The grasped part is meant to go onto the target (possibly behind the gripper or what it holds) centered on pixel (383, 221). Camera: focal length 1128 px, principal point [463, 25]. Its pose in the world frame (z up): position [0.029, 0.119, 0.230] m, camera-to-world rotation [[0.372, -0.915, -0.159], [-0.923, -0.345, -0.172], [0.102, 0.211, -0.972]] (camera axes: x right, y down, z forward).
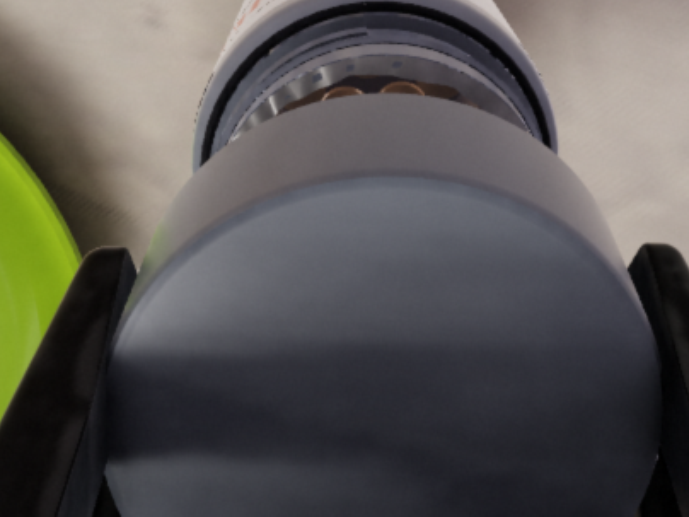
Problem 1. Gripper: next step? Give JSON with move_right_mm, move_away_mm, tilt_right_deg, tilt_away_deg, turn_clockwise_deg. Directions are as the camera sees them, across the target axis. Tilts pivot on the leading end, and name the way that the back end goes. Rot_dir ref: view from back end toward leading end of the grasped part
{"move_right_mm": 0.7, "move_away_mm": -2.0, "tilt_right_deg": 2, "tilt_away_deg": -4, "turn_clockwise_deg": 0}
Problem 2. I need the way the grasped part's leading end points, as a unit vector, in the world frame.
[0.08, 0.00, -1.00]
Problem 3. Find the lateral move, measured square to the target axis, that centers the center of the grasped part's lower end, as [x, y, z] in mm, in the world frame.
[2.1, 0.2, 0.0]
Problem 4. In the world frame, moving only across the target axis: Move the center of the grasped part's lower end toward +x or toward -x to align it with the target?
+x
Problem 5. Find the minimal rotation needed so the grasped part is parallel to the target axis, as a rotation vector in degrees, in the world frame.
[0, 5, 0]
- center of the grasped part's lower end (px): [385, 321]
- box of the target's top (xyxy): [208, 57, 553, 378]
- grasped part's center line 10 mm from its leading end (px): [385, 380]
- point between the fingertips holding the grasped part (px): [386, 276]
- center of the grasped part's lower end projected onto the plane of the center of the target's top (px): [378, 238]
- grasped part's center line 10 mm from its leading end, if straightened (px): [388, 372]
